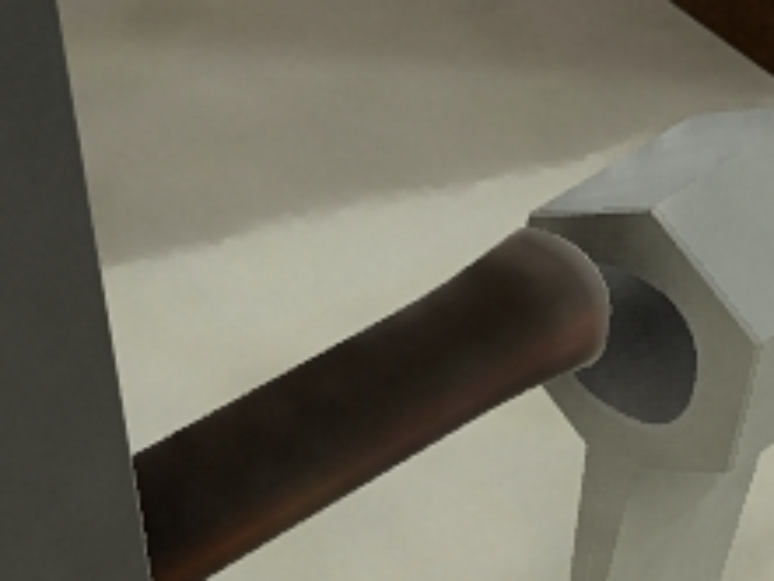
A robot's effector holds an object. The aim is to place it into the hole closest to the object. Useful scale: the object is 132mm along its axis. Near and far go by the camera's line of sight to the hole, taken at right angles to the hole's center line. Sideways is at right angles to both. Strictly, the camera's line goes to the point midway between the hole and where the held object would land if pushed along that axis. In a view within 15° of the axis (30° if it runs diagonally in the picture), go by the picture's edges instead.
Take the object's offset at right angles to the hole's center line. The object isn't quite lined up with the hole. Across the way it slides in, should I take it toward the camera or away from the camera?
away
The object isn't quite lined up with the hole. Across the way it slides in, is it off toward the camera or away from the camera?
toward
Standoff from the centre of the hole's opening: 5 mm
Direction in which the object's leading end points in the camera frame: [0.76, -0.43, 0.48]
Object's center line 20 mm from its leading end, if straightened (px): (391, 399)
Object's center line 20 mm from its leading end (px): (378, 396)
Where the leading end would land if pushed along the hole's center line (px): (607, 263)
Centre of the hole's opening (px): (625, 344)
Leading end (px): (565, 290)
